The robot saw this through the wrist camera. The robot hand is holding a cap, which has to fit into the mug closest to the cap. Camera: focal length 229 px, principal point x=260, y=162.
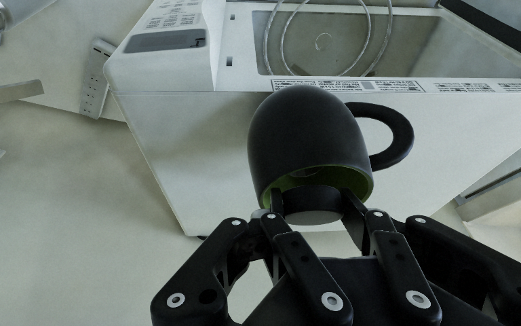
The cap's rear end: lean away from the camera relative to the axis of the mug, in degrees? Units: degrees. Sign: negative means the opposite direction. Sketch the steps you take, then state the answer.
If it were straight, the cap would be seen about 60° from end-on
It's seen about 70° from end-on
Its rear end leans 70 - 60 = 10° away from the camera, so its leading end points towards the camera
Final answer: 10
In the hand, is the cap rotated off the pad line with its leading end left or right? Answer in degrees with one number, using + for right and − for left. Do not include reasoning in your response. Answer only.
0
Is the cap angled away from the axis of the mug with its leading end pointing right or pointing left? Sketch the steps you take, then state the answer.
Leading end at x=308, y=195
10 mm back along its center line: x=310, y=208
If it were straight, that would be at x=311, y=207
The difference has a component of 1.6 px left
At about 1.46 px/mm, that's 1.6 / 1.46 = 1.1 mm
Its rear end leans asin(1.1 / 10) = 6° that way, so its leading end points right
Final answer: Right
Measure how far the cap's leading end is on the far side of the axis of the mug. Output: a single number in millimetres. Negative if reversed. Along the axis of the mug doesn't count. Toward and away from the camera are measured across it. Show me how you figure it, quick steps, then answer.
Leading end at x=308, y=195, mug at x=314, y=199
Gap along the axis ≈ 5.9 mm
Pushed straight in, it lands at x=307, y=188
Its miss has a component of 12.0 px towards the camera
Scale that way ≈ 0.67 px/mm
Offset = 12.0 / 0.67 = 17.9 mm
Final answer: -17.9
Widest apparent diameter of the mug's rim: 108 px
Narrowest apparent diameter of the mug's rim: 53 px
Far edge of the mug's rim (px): x=319, y=220
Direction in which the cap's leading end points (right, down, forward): [0.00, -0.88, 0.47]
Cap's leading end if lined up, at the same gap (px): x=316, y=205
